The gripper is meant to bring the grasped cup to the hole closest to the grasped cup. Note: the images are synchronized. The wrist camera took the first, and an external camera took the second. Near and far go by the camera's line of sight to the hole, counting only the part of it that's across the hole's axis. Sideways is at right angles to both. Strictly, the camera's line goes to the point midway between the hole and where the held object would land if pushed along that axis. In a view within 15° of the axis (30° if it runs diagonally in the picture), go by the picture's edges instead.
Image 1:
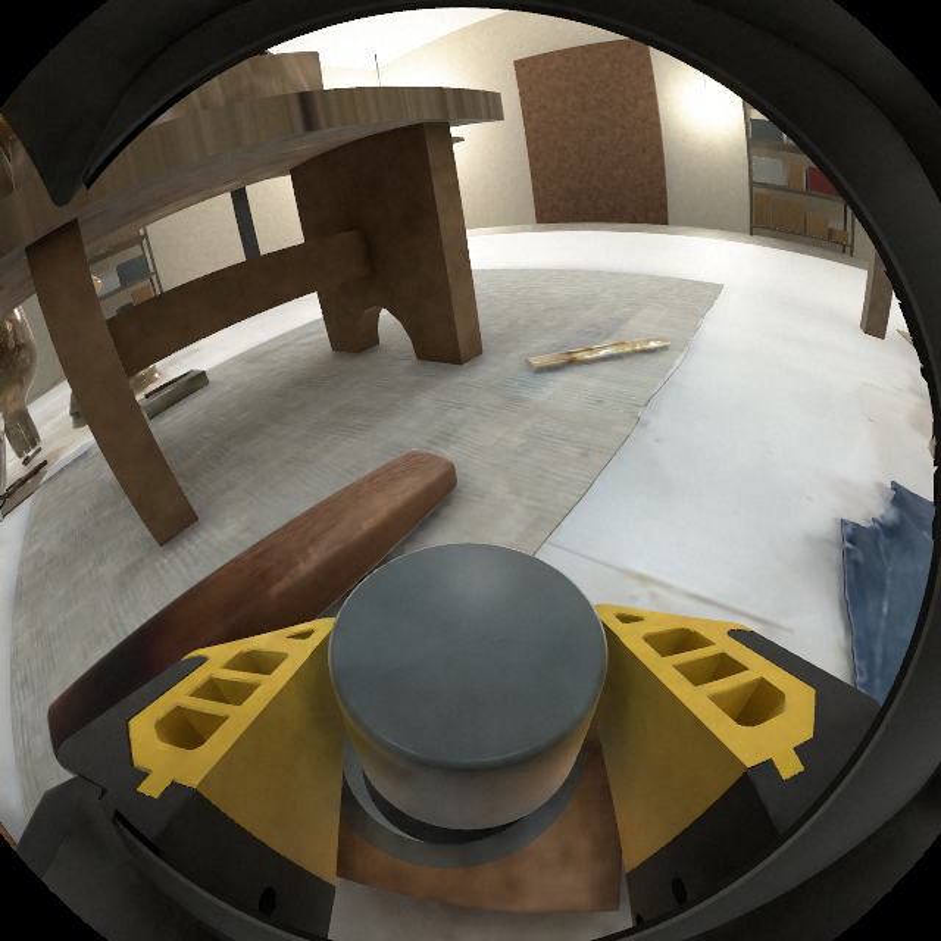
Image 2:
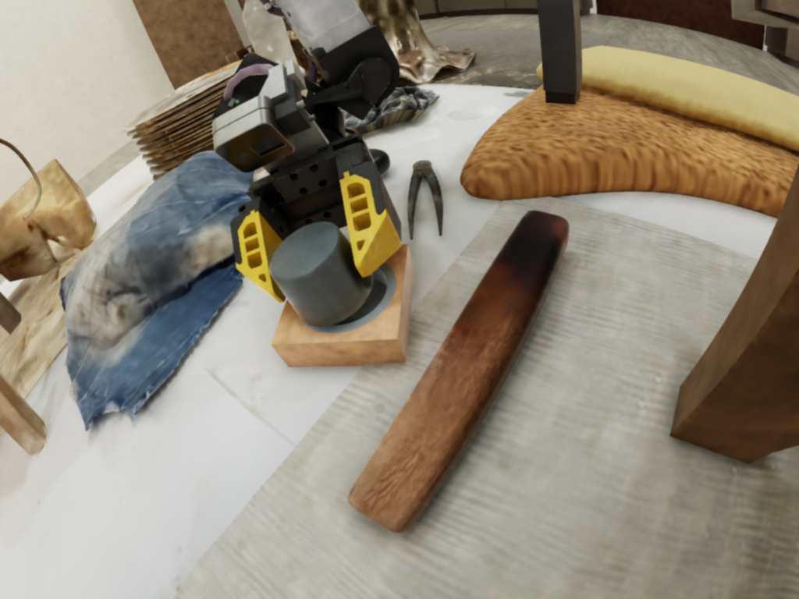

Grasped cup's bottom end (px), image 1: (467,722)
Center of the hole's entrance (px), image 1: (446,738)
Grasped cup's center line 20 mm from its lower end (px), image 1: (467,689)
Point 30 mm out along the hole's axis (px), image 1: (420,697)
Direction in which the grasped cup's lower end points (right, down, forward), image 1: [-0.01, 0.84, 0.54]
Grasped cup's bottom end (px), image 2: (334,291)
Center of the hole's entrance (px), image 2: (345,291)
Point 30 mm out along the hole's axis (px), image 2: (331,259)
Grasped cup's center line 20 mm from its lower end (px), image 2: (320,272)
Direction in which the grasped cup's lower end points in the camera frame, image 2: [0.35, 0.60, 0.72]
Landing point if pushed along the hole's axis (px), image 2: (336,296)
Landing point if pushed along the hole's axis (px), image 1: (469,727)

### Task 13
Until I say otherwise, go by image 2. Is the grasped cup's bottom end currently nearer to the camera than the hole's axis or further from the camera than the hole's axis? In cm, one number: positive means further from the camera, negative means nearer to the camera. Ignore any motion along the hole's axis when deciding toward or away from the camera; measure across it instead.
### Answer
-0.06

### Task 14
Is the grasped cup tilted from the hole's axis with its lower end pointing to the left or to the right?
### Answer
Right

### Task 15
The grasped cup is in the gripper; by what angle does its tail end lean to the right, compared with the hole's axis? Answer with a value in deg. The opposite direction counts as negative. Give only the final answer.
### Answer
-9

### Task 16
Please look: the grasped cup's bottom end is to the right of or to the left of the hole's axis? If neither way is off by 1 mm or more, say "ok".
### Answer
Left

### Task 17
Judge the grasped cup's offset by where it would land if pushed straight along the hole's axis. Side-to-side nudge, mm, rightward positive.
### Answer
7.0 mm
